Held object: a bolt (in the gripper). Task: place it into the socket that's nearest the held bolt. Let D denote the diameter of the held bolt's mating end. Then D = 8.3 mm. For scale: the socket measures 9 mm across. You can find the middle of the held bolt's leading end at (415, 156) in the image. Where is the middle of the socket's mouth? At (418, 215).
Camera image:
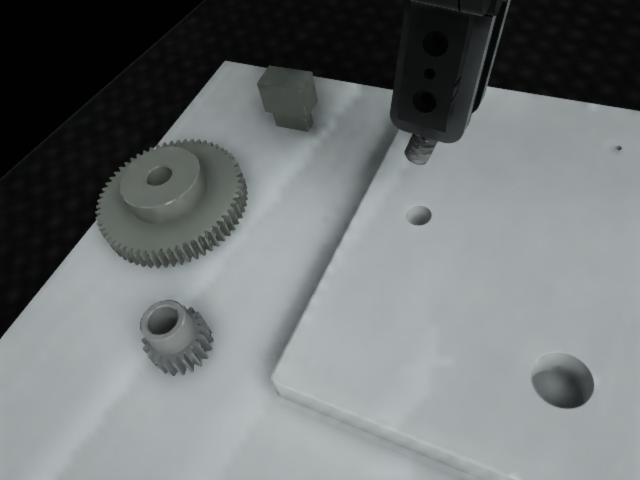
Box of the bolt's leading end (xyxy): [403, 148, 427, 165]
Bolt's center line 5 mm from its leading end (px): (421, 145)
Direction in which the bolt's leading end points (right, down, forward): [-0.24, 0.64, 0.73]
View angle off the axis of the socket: 38 degrees
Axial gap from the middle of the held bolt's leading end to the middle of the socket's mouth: 27.5 mm
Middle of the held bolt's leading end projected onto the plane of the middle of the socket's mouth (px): (417, 209)
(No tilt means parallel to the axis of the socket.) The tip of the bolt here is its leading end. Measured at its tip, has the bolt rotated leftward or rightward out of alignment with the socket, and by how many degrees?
Leftward, 22°
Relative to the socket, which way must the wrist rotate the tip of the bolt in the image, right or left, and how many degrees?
Right, 22 degrees
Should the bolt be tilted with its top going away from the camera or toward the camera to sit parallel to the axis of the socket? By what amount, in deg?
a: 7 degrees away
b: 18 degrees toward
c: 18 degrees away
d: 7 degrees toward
d
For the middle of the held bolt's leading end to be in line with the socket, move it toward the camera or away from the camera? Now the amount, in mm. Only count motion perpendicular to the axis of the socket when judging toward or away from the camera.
Toward, 2.5 mm
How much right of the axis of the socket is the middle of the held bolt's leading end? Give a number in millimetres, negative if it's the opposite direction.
-0.5
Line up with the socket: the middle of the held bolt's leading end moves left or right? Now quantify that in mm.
Right, 0.5 mm
